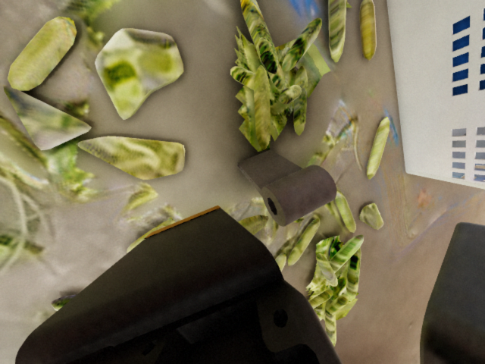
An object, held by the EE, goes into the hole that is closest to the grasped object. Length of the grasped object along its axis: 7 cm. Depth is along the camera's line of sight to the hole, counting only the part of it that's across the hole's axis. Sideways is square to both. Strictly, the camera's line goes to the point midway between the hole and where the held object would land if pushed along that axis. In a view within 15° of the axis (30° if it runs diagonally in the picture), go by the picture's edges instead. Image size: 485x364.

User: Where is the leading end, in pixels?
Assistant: (268, 217)
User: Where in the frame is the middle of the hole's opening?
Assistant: (272, 206)
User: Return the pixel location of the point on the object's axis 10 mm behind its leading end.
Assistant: (255, 223)
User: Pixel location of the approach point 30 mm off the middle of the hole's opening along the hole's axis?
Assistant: (233, 225)
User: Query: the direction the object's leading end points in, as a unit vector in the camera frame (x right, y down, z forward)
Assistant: [0.91, -0.40, 0.12]
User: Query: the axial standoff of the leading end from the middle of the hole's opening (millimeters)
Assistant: 6.2 mm
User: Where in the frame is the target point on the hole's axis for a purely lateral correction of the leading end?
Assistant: (264, 210)
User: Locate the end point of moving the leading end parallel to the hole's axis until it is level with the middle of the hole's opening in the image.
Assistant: (275, 213)
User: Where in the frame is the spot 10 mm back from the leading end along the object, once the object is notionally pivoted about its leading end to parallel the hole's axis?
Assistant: (255, 223)
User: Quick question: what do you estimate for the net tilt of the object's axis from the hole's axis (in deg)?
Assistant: 5°
